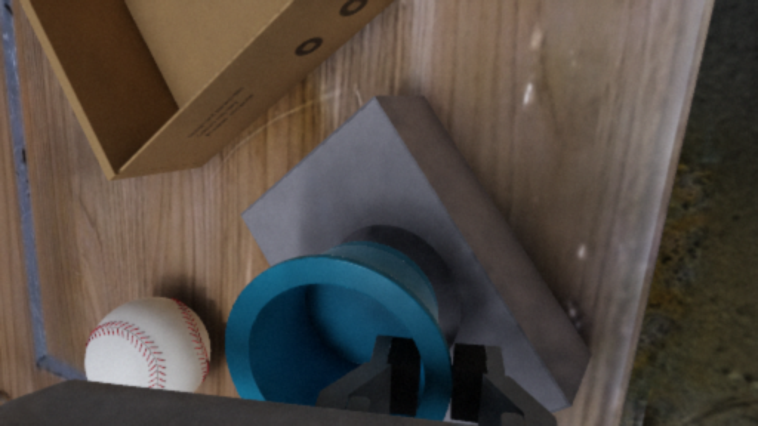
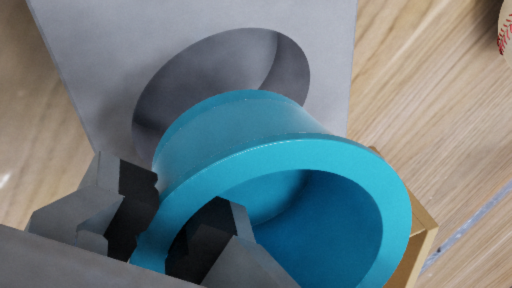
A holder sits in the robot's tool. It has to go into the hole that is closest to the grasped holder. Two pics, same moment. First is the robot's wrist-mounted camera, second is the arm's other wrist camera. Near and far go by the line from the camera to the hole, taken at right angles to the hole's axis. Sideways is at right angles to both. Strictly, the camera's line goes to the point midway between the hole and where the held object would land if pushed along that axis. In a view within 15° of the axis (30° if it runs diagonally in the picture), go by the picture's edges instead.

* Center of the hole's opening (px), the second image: (225, 109)
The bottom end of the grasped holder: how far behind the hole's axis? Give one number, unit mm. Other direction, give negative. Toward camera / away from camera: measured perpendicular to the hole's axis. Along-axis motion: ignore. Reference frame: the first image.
-5.3
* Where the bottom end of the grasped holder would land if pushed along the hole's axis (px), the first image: (394, 289)
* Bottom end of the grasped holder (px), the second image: (238, 165)
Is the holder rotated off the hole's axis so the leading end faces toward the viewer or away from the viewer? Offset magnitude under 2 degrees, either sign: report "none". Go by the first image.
Away
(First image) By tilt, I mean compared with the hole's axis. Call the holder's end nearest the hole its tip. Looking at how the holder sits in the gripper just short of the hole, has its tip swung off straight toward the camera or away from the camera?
Its tip has swung 8° away from the camera.
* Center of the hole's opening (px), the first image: (389, 299)
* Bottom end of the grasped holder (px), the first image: (368, 306)
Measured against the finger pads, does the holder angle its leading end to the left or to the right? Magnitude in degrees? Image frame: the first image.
7 degrees right
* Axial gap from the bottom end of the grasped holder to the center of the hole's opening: 21.8 mm
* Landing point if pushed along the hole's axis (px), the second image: (212, 120)
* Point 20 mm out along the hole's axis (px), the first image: (364, 315)
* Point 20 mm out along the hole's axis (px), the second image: (250, 150)
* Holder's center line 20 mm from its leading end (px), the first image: (353, 332)
